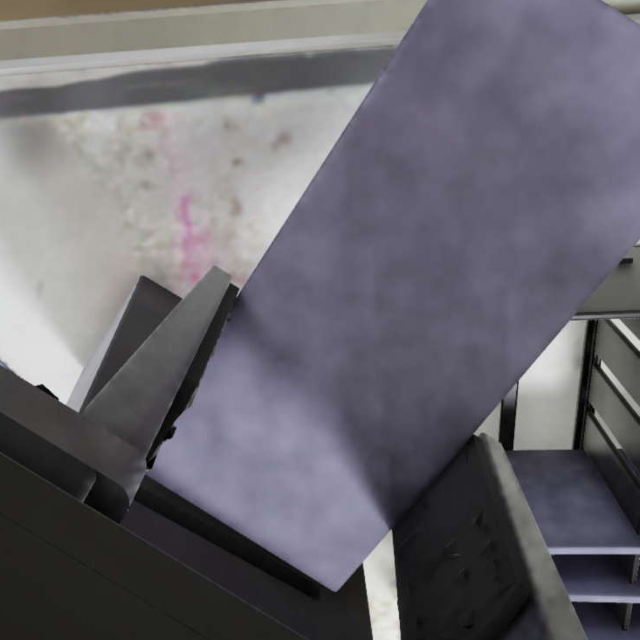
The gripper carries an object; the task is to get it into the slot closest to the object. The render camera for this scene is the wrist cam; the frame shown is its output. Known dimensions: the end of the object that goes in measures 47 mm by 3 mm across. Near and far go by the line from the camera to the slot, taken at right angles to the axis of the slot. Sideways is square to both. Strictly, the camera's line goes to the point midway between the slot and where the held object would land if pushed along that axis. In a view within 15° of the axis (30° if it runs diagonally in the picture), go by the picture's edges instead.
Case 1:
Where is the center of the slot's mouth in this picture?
(217, 537)

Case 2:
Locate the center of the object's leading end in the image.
(233, 526)

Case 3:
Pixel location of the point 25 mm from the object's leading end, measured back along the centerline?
(303, 433)

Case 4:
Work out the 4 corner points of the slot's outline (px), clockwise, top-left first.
(113, 471), (319, 586), (320, 603), (108, 486)

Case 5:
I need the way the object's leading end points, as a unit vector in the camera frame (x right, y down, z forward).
[-0.49, 0.78, 0.40]

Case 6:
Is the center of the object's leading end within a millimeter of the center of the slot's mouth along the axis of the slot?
No

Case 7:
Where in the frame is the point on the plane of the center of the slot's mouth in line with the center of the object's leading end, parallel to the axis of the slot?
(218, 545)

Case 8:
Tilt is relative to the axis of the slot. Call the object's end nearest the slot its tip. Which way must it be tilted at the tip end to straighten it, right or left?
left

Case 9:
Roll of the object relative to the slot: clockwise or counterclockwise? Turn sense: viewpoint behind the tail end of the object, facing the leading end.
Clockwise

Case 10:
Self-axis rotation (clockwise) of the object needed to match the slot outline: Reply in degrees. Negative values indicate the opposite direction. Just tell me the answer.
-7

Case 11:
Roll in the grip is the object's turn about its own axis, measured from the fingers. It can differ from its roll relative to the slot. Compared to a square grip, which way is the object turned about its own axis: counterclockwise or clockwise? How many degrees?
1 degree clockwise

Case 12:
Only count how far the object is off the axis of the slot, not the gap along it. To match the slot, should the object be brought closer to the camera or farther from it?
Farther

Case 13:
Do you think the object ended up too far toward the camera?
Yes
